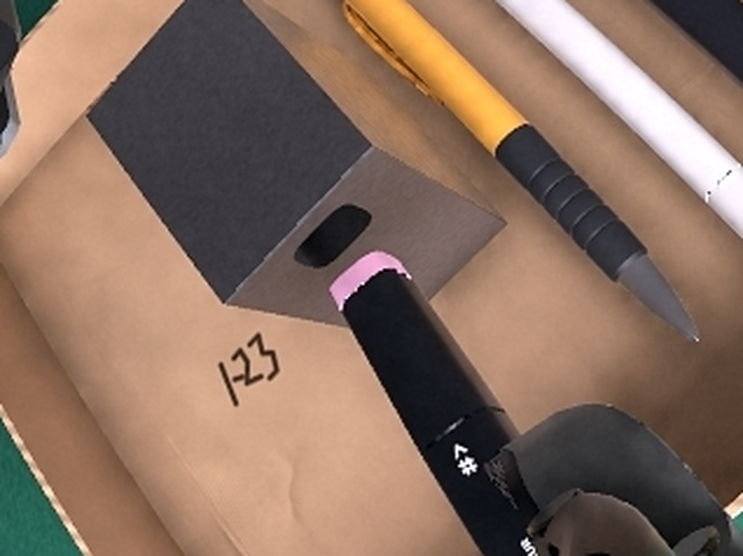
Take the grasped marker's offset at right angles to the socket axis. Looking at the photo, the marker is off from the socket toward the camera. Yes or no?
Yes
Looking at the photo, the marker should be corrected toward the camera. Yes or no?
No
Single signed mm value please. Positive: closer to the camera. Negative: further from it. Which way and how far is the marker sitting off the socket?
3.5
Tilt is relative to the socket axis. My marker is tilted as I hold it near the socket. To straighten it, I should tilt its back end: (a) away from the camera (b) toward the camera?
a
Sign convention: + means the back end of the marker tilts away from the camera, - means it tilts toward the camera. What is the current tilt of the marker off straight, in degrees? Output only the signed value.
-4
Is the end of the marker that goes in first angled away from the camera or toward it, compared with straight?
away
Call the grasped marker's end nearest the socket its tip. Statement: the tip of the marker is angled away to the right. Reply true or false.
true
